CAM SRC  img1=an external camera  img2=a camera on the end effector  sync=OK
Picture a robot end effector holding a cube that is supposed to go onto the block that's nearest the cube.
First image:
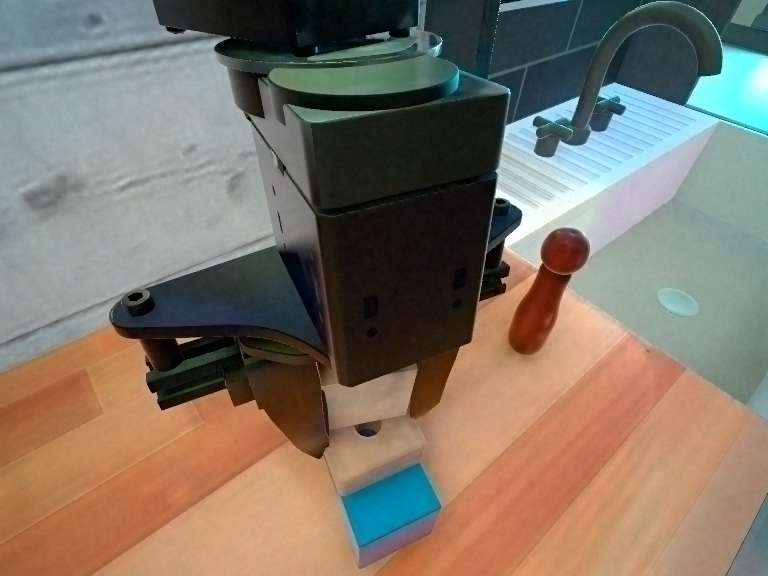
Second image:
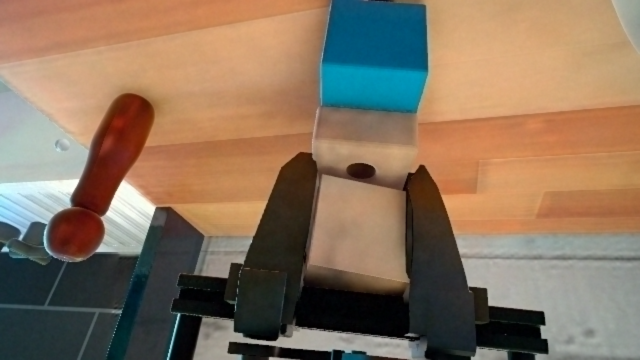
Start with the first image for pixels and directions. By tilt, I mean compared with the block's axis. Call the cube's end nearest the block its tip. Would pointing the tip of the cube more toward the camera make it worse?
No
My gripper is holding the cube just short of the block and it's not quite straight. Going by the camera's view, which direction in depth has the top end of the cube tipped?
Toward the camera
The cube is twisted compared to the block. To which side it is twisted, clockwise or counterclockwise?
Clockwise
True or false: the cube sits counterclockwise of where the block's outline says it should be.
False.
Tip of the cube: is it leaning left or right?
Left.
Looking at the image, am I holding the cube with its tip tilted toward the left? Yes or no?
Yes
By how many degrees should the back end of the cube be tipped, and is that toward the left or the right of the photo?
2°, toward the left.
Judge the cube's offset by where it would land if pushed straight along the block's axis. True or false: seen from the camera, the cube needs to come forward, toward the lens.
True
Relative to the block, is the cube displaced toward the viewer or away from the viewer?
Away from the viewer
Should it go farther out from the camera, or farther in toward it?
Farther in toward the camera, 11 mm.
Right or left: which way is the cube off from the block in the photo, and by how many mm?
Left, 5 mm
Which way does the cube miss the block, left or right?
left
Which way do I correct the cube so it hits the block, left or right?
right
